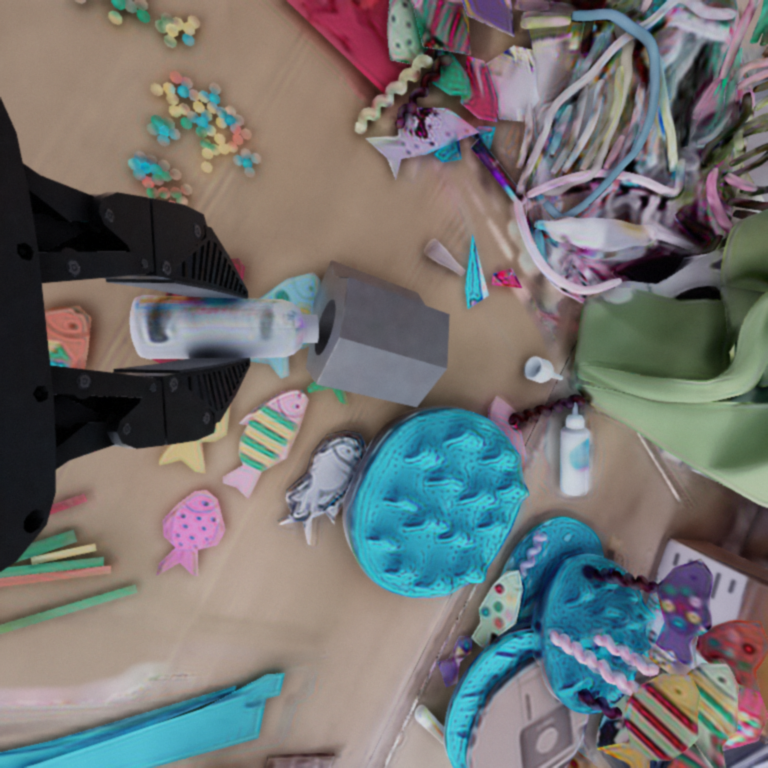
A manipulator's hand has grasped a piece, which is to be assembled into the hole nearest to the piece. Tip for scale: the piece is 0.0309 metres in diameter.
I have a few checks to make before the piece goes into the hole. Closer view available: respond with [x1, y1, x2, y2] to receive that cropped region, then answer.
[90, 100, 430, 440]
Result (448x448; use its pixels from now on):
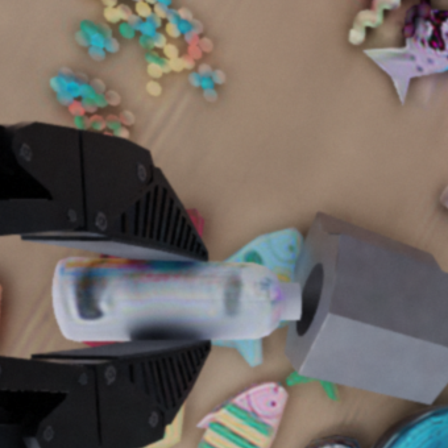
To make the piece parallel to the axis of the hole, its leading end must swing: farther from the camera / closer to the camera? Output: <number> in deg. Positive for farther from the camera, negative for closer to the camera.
5
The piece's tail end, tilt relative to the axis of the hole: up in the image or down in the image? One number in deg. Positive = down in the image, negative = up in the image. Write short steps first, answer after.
Leading end at (298, 301)
50 mm back along its center line: (170, 300)
If it were straight, that would be at (173, 264)
The difference has a component of 35.6 px down in the image
At about 2.59 px/mm, that's 35.6 / 2.59 = 13.7 mm
Its tail end leans asin(13.7 / 50) = 16° that way, so its leading end points up in the image
Answer: 16
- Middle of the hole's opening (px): (309, 299)
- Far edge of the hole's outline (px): (300, 297)
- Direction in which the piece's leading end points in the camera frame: [0.95, -0.04, 0.30]
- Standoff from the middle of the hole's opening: 3.4 mm
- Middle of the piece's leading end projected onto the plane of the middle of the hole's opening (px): (306, 303)
